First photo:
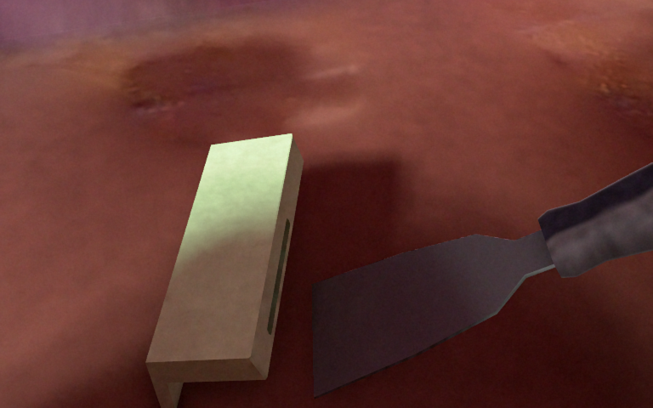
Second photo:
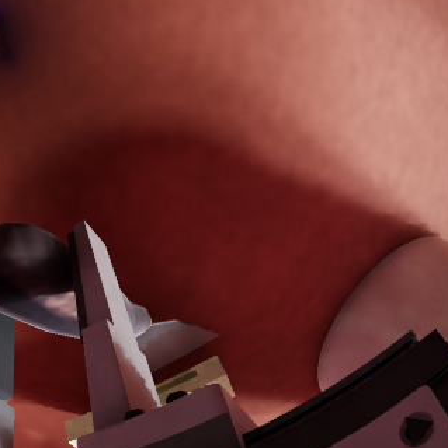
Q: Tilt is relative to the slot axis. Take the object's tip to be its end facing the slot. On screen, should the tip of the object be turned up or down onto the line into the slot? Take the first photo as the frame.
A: up
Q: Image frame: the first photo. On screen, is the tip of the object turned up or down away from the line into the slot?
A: down
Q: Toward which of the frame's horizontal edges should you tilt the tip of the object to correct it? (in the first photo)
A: Toward the top edge
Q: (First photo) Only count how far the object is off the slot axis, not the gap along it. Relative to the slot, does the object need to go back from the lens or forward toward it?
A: Back from the lens, 5.4 mm.
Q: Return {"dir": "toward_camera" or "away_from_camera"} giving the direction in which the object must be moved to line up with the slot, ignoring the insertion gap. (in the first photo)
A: {"dir": "away_from_camera"}
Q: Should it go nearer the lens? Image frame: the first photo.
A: No
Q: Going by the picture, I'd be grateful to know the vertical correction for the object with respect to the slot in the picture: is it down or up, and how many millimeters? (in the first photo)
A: Up, 25.2 mm
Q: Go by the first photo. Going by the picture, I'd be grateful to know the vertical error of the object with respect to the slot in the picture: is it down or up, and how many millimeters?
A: Down, 25.2 mm
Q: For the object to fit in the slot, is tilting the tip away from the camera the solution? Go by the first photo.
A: No
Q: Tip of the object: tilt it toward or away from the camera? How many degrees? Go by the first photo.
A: Toward, 9°
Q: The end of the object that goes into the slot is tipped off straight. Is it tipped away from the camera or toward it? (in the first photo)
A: away
